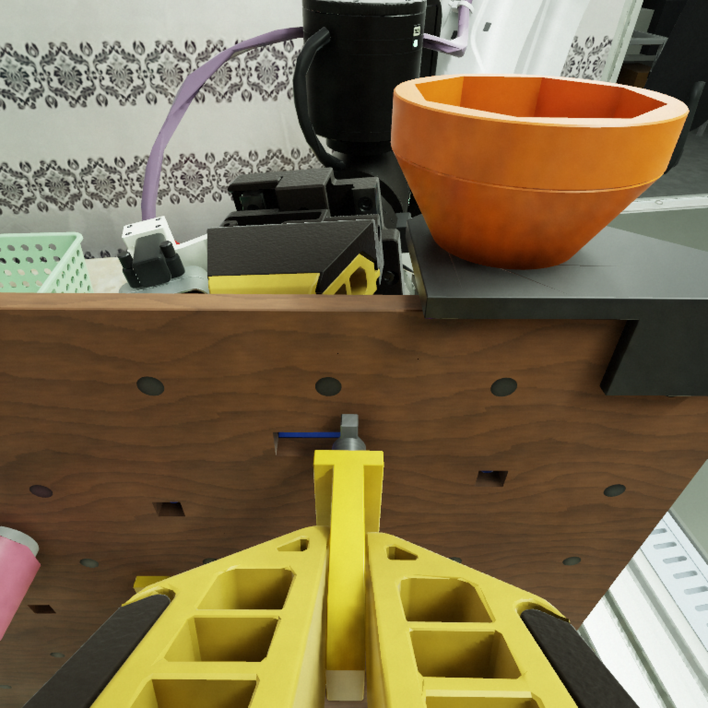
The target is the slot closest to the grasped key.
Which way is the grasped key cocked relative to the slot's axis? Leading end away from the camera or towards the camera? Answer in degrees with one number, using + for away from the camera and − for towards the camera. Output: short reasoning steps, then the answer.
Leading end at (349, 437)
50 mm back along its center line: (345, 666)
If it were straight, that would be at (350, 672)
The difference has a component of 5.6 px towards the camera
At about 2.21 px/mm, that's 5.6 / 2.21 = 2.5 mm
Its tail end leans asin(2.5 / 50) = 3° that way, so its leading end points away from the camera
So: 3
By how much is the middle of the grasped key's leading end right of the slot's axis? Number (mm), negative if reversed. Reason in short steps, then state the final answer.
Leading end at (349, 437), slot at (310, 444)
Gap along the axis ≈ 2.1 mm
Pushed straight in, it lands at (349, 430)
Its miss has a component of 38.6 px right
Scale that way ≈ 4.01 px/mm
Offset = 38.6 / 4.01 = 9.6 mm
So: 9.6
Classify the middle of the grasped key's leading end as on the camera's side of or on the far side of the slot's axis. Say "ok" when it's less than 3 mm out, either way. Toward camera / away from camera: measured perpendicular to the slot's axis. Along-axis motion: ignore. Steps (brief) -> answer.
Leading end at (349, 437), slot at (310, 444)
Gap along the axis ≈ 2.1 mm
Pushed straight in, it lands at (349, 430)
Its miss has a component of 14.4 px towards the camera
Scale that way ≈ 2.64 px/mm
Offset = 14.4 / 2.64 = 5.5 mm
So: camera's side
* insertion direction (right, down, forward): [-0.01, -0.64, 0.77]
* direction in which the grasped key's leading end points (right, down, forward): [0.00, -0.60, 0.80]
